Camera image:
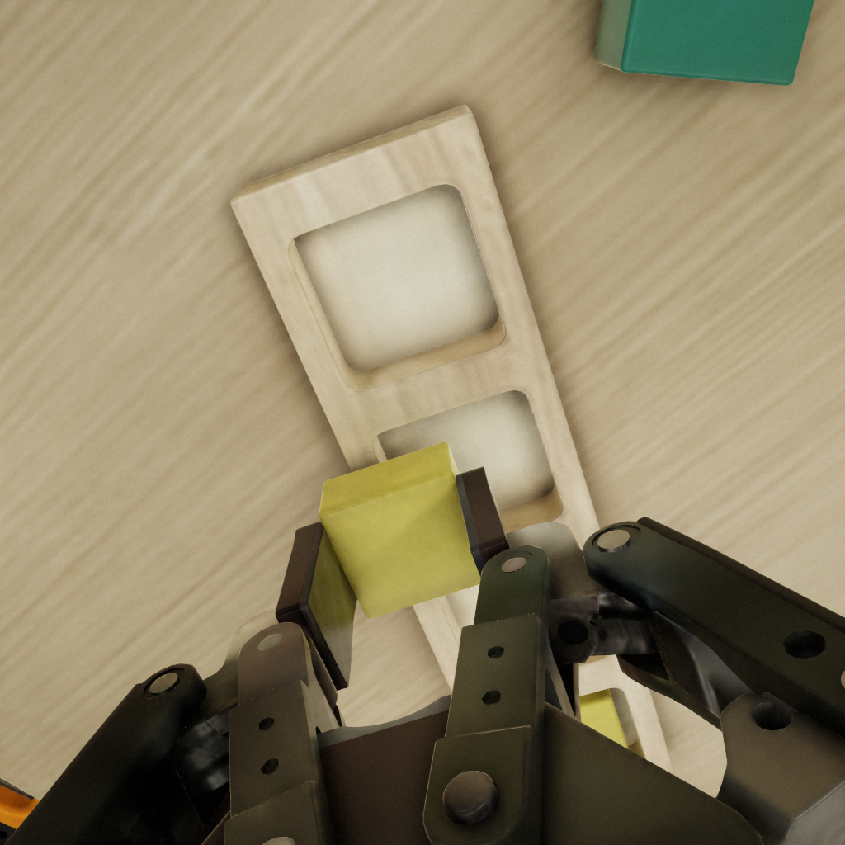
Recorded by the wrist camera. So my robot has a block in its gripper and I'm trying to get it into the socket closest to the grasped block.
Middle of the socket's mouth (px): (470, 478)
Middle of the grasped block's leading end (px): (406, 512)
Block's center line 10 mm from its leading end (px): (406, 534)
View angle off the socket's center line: 32 deg
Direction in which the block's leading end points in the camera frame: [-0.04, -0.41, 0.91]
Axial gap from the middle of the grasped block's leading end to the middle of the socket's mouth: 4.9 mm
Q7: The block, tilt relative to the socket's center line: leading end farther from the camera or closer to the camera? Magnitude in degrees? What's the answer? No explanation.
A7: 3 deg farther
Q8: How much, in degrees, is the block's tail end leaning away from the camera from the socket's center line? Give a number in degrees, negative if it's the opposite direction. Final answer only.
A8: -3
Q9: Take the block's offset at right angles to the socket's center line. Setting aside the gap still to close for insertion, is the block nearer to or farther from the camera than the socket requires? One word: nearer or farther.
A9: farther
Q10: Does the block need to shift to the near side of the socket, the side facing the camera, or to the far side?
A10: near
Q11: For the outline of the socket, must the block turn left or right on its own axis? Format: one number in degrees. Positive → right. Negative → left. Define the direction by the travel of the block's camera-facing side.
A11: 0
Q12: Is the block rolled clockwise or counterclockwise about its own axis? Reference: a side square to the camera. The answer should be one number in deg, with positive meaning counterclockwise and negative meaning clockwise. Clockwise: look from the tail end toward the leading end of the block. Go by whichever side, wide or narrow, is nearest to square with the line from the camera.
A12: 18
